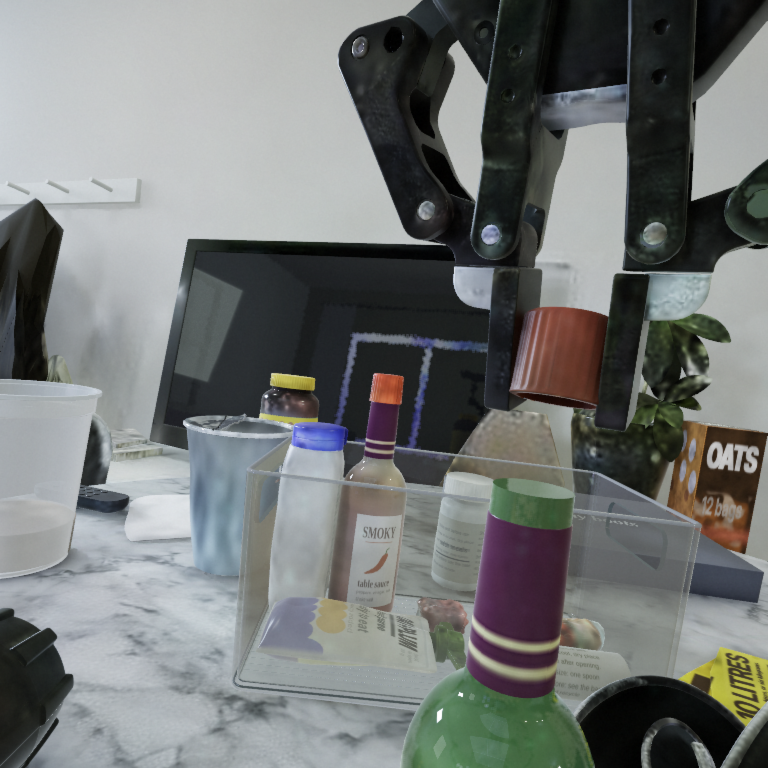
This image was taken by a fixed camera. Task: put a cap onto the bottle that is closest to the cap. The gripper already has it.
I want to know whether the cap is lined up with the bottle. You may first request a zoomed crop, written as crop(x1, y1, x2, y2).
crop(390, 240, 690, 540)
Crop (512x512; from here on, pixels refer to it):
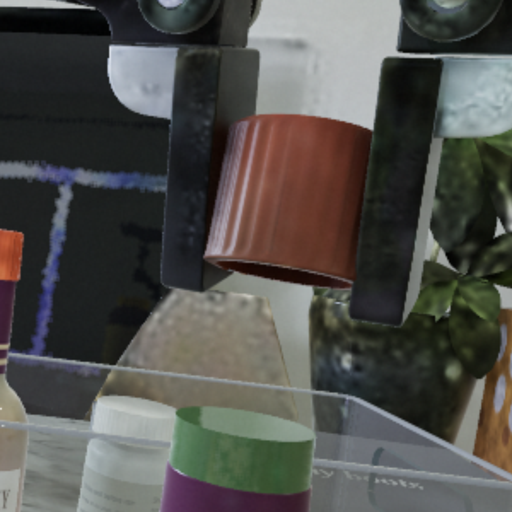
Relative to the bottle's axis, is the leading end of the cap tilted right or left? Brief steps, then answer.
Leading end at (282, 275)
20 mm back along its center line: (307, 146)
If it were straight, that would be at (300, 142)
The difference has a component of 7.5 px right
At about 7.0 px/mm, that's 7.5 / 7.0 = 1.1 mm
Its tail end leans asin(1.1 / 20) = 3° that way, so its leading end points left
So: left
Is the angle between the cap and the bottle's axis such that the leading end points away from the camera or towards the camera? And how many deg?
8° towards
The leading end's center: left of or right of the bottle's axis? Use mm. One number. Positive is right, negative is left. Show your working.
Leading end at (282, 275), bottle at (244, 422)
Gap along the axis ≈ 22.6 mm
Pushed straight on, it lands at (263, 423)
Its miss has a component of 19.0 px right
Scale that way ≈ 6.96 px/mm
Offset = 19.0 / 6.96 = 2.7 mm
So: 2.7
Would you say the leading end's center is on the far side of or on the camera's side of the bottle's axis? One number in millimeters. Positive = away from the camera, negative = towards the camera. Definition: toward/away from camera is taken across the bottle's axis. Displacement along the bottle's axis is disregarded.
1.4
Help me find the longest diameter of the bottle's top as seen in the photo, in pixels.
144
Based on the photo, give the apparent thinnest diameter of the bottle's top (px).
26
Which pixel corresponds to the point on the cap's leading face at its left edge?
(202, 260)
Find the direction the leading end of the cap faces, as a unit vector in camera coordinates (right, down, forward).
[-0.21, 0.98, -0.08]
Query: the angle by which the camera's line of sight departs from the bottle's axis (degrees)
79
